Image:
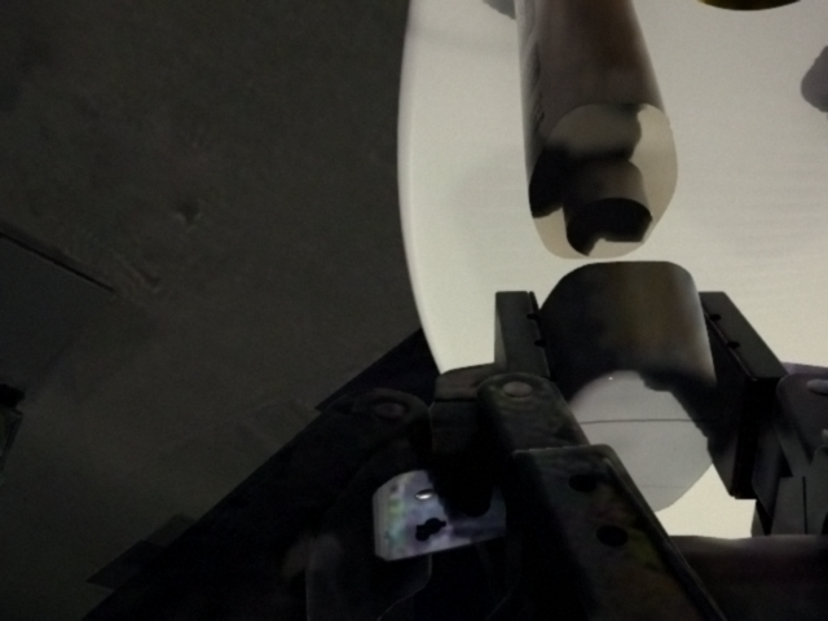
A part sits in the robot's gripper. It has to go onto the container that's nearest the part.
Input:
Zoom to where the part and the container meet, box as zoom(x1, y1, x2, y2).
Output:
zoom(338, 30, 828, 520)
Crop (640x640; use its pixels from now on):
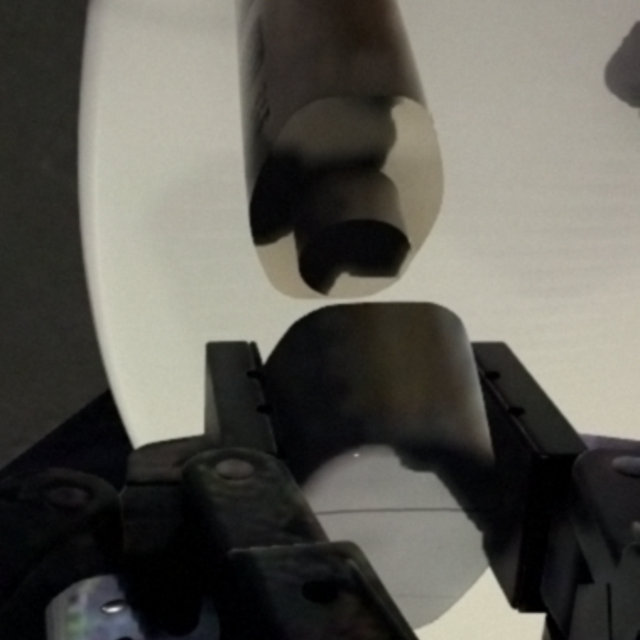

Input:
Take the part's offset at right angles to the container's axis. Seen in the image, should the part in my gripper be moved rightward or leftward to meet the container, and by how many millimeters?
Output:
Rightward, 3.3 mm

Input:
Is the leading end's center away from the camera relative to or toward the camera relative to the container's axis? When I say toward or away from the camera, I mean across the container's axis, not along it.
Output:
toward

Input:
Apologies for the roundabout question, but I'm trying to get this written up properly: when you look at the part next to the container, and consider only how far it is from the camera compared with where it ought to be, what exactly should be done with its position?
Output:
Move it farther from the camera

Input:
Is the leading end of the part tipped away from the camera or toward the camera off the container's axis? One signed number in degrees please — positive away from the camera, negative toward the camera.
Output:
0

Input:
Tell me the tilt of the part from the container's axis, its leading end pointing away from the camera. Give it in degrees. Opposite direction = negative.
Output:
0

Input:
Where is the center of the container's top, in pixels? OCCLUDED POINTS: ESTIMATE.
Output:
(356, 260)

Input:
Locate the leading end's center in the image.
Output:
(358, 412)

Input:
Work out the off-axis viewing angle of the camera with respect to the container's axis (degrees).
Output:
46

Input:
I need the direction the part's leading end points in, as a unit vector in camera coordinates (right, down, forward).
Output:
[0.01, -0.76, 0.65]

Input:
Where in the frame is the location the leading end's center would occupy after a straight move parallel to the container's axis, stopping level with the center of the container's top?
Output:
(332, 246)

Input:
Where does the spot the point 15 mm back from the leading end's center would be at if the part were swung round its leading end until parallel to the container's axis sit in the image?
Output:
(373, 503)
